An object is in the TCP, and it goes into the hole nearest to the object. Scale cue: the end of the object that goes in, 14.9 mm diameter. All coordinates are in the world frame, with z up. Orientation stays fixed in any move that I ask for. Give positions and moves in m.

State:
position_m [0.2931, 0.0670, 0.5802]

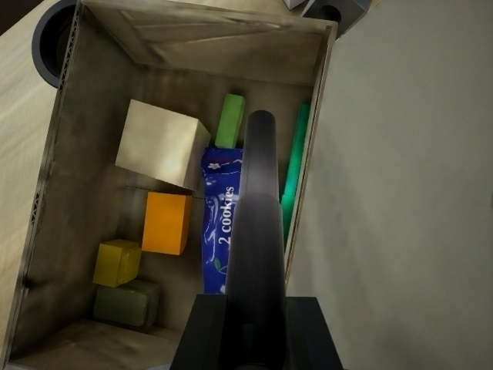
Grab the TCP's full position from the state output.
[0.2931, 0.0670, 0.5802]
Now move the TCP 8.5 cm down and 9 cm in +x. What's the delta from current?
[0.0900, 0.0000, -0.0850]
